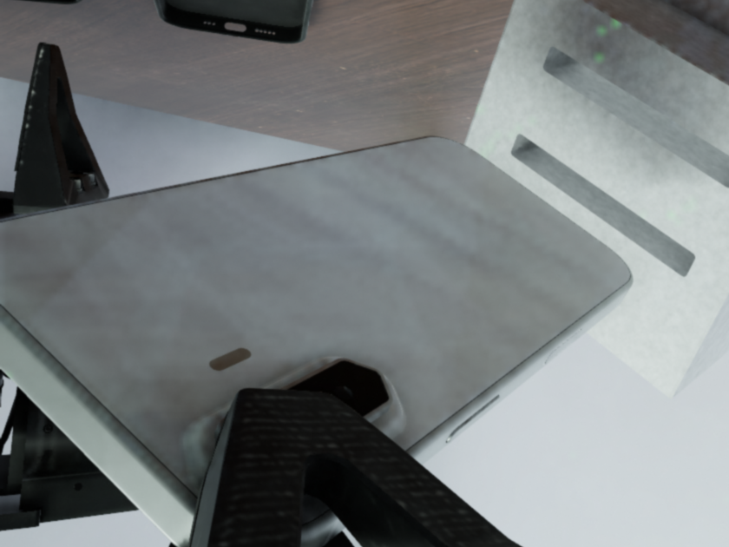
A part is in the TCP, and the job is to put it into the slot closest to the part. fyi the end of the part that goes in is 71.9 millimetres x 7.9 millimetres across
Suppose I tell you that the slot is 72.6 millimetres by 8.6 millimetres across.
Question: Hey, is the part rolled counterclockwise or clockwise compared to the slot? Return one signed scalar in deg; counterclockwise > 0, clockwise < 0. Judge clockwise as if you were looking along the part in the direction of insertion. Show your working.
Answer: Across its leading end, its midline runs from (460, 153) to (619, 268)
Matched to the slot, that would run from (457, 159) to (622, 263)
So it's rolled about 4° clockwise
Final answer: -4
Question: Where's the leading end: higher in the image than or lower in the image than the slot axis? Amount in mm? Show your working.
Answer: Leading end at (537, 209), slot at (597, 201)
Gap along the axis ≈ 32.4 mm
Pushed straight in, it lands at (598, 186)
Its miss has a component of 14.2 px up in the image
Scale that way ≈ 3.18 px/mm
Offset = 14.2 / 3.18 = 4.5 mm
Final answer: Higher, 4.5 mm
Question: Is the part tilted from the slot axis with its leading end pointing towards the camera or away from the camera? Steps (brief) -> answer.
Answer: Leading end at (537, 209)
50 mm back along its center line: (446, 248)
If it were straight, that would be at (413, 255)
The difference has a component of 29.9 px towards the camera
At about 2.95 px/mm, that's 29.9 / 2.95 = 10.1 mm
Its rear end leans asin(10.1 / 50) = 12° that way, so its leading end points away from the camera
Final answer: Away
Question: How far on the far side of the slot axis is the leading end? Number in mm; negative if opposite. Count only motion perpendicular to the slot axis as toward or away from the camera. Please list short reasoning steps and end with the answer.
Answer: Leading end at (537, 209), slot at (597, 201)
Gap along the axis ≈ 32.4 mm
Pushed straight in, it lands at (598, 186)
Its miss has a component of 6.2 px towards the camera
Scale that way ≈ 2.6 px/mm
Offset = 6.2 / 2.6 = 2.4 mm
Final answer: -2.4
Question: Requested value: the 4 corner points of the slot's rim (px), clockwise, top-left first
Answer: (518, 132), (696, 255), (685, 278), (510, 154)
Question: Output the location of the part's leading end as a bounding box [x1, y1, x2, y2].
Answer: [454, 142, 626, 279]
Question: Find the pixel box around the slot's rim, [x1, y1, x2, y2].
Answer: [510, 132, 696, 278]
